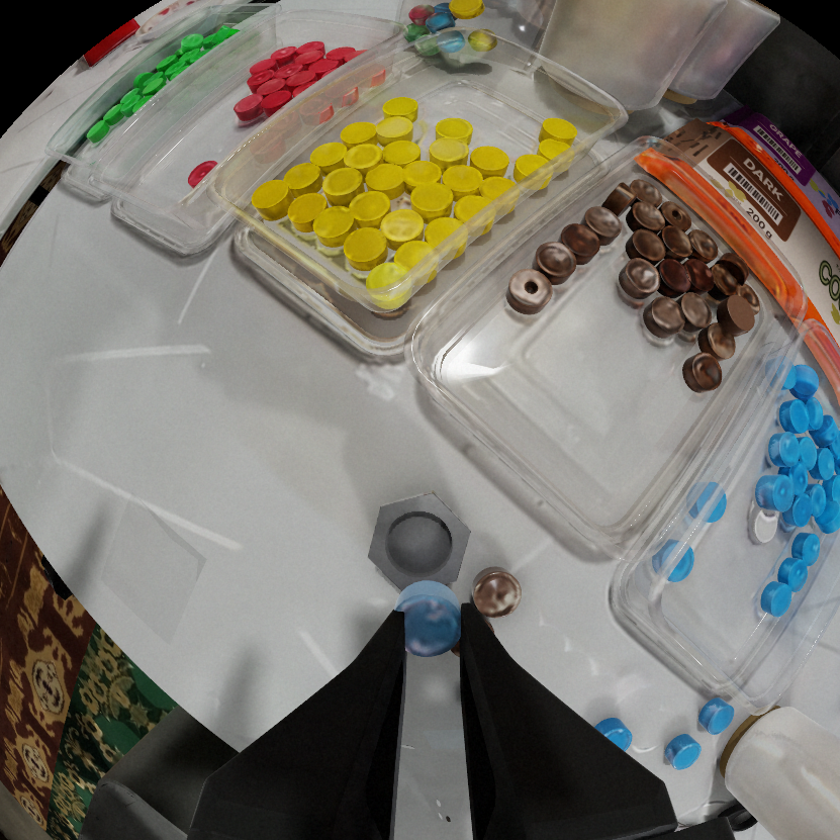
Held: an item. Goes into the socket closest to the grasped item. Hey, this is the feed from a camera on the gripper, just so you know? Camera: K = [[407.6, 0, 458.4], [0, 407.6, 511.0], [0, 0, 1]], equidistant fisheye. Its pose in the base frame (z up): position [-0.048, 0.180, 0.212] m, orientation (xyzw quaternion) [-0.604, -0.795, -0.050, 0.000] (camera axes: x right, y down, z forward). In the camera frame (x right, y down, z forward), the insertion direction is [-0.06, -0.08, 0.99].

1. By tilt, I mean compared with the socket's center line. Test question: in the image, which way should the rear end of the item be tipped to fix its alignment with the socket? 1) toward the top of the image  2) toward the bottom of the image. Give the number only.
1

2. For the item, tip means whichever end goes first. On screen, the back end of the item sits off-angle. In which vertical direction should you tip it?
Up

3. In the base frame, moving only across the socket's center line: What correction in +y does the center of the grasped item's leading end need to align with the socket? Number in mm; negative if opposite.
-7

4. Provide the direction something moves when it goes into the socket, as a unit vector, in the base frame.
[0.00, 0.00, -1.00]

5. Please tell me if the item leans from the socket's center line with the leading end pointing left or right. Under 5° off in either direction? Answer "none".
none

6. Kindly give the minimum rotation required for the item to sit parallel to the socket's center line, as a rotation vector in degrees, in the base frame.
[1, -6, 0]

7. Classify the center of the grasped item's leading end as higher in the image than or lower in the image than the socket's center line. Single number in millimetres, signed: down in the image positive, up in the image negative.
16

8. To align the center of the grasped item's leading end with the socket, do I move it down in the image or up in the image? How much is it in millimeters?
Up, 16 mm

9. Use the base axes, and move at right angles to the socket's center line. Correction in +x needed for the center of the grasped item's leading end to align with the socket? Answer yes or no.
No
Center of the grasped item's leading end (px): (427, 609)
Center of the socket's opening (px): (418, 544)
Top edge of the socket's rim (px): (418, 510)
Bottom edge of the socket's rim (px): (419, 577)
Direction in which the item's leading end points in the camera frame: [-0.05, -0.19, 0.98]
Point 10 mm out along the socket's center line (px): (417, 549)

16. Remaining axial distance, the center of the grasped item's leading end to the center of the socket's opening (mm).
Unclear when looking along the axis: roughly 18 to 33 mm. A look from the side would help.
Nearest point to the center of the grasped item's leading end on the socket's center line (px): (415, 557)
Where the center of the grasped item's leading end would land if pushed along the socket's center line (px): (428, 589)
